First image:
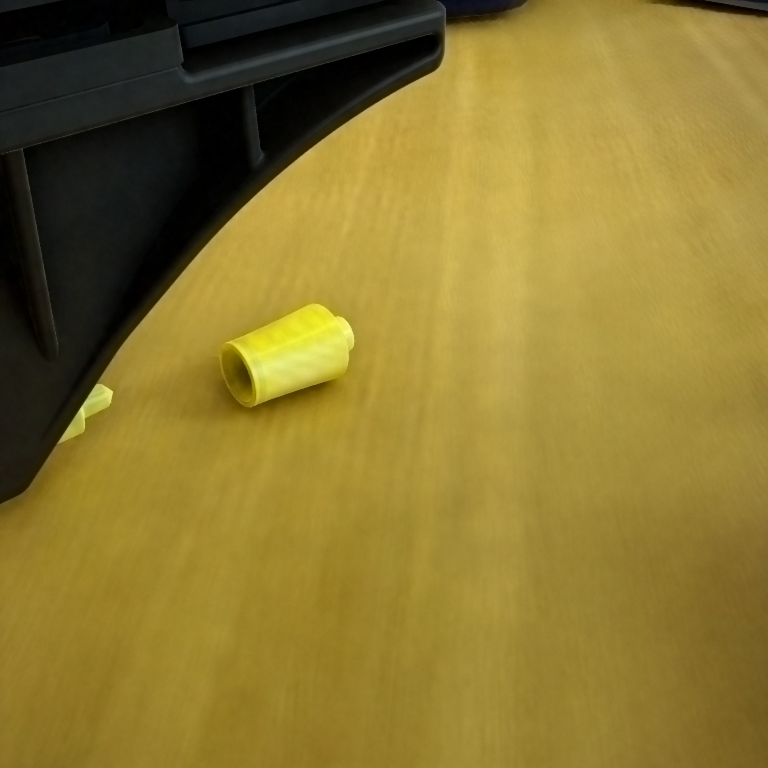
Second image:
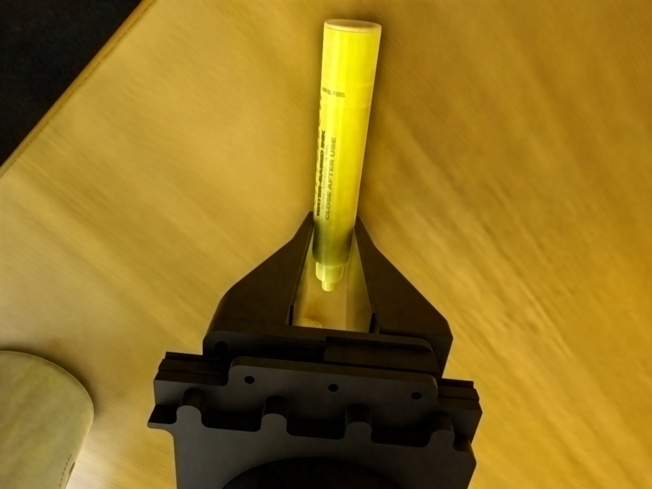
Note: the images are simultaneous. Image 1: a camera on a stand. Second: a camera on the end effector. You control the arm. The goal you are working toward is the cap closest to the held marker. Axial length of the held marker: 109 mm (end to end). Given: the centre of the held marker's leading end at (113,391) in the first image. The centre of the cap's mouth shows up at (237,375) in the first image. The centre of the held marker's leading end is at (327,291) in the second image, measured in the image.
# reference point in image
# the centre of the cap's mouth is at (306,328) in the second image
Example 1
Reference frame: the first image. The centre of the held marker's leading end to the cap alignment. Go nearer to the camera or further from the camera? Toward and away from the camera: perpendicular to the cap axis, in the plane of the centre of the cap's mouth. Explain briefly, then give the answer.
The first image: leading end at (113,391), cap at (237,375)
The second image: leading end at (327,291), cap at (306,328)
Let g be the gap along the axis, d the offset away from the first image's camera, and s the offset downward in the first image
s ≈ -6.6 mm
In the first image it looks 25.4 mm out along the axis: 0.92 g + 0.4 d + 0.01 s = 25.4
In the second image it looks 7.8 mm across the axis (right is positive): 0.78 d - 0.62 s = 7.8
Solving: g = 25.6 mm, d = 4.8 mm
Answer: Nearer
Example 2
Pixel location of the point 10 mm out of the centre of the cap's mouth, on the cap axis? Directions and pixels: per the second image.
(308,313)
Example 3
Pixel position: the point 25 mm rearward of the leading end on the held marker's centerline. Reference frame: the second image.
(331,244)
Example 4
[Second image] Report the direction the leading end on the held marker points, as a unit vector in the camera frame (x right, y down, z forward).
[-0.07, 0.84, 0.54]
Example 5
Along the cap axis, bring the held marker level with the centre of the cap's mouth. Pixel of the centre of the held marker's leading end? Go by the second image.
(322,333)
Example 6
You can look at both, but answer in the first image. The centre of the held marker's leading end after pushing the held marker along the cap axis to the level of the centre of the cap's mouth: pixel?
(218,351)
